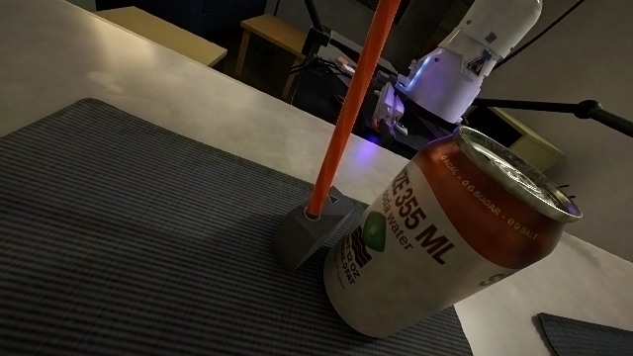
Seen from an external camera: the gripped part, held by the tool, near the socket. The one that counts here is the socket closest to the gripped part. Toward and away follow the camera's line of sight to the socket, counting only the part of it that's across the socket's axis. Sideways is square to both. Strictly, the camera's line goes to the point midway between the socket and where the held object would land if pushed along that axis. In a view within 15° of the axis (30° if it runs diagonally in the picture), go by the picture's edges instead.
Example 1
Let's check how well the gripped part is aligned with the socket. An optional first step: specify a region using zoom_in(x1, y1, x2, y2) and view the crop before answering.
zoom_in(280, 160, 380, 260)
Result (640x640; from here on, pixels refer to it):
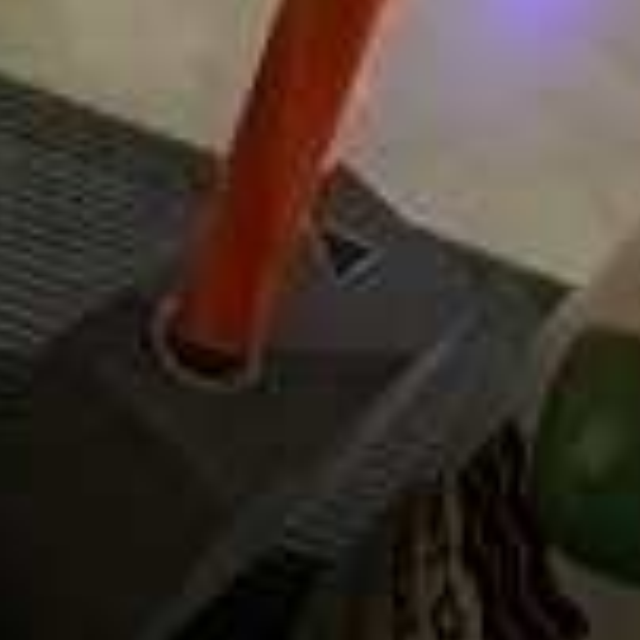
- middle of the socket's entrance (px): [207, 340]
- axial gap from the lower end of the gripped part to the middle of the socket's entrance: 2.0 mm
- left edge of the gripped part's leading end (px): [173, 309]
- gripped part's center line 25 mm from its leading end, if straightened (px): [334, 149]
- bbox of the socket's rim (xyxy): [158, 299, 254, 384]
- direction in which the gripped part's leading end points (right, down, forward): [-0.30, 0.87, 0.38]
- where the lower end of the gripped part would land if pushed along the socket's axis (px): [205, 340]
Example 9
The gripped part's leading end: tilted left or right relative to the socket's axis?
right
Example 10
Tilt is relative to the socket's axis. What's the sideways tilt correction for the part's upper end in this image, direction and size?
Right, 12.2°
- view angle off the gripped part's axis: 59.7 deg
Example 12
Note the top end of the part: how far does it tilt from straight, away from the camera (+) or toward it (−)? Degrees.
11.9°
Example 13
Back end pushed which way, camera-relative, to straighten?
Toward the camera.
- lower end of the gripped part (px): [214, 327]
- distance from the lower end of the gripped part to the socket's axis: 0.2 mm
